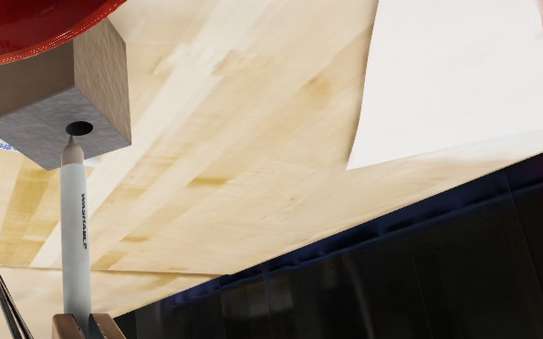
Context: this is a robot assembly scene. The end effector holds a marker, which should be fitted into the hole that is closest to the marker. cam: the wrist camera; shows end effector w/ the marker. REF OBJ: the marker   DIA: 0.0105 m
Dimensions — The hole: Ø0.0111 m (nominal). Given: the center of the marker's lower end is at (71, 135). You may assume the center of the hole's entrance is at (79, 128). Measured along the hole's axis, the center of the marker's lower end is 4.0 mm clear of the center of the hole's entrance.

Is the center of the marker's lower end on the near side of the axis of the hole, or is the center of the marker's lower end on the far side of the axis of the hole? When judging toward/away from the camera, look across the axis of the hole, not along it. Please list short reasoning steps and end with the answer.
Leading end at (71, 135), hole at (79, 128)
Gap along the axis ≈ 4.0 mm
Pushed straight in, it lands at (71, 126)
Its miss has a component of 2.7 px to the near side
Scale that way ≈ 1.32 px/mm
Offset = 2.7 / 1.32 = 2.0 mm
Answer: near side
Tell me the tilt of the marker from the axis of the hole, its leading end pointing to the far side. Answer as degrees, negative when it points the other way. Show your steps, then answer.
Leading end at (71, 135)
50 mm back along its center line: (75, 255)
If it were straight, that would be at (74, 255)
The difference has a component of 0.5 px to the far side
At about 0.73 px/mm, that's 0.5 / 0.73 = 0.7 mm
Its rear end leans asin(0.7 / 50) = 1° that way, so its leading end points to the near side
Answer: -1
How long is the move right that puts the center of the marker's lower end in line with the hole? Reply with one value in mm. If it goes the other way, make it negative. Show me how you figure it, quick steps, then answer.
Leading end at (71, 135), hole at (79, 128)
Gap along the axis ≈ 4.0 mm
Pushed straight in, it lands at (71, 126)
Its miss has a component of 8.0 px left
Scale that way ≈ 2.52 px/mm
Offset = 8.0 / 2.52 = 3.2 mm
Answer: 3.2
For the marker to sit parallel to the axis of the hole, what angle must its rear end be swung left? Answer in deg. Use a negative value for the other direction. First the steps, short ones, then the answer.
Leading end at (71, 135)
50 mm back along its center line: (75, 255)
If it were straight, that would be at (74, 255)
The difference has a component of 0.9 px right
At about 2.71 px/mm, that's 0.9 / 2.71 = 0.3 mm
Its rear end leans asin(0.3 / 50) = 0° that way
Answer: 0
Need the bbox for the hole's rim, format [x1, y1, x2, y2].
[65, 121, 93, 135]
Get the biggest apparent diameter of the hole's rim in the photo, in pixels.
28
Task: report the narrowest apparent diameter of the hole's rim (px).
14
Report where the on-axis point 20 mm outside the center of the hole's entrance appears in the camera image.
(80, 173)
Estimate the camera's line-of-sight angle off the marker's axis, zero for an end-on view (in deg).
61
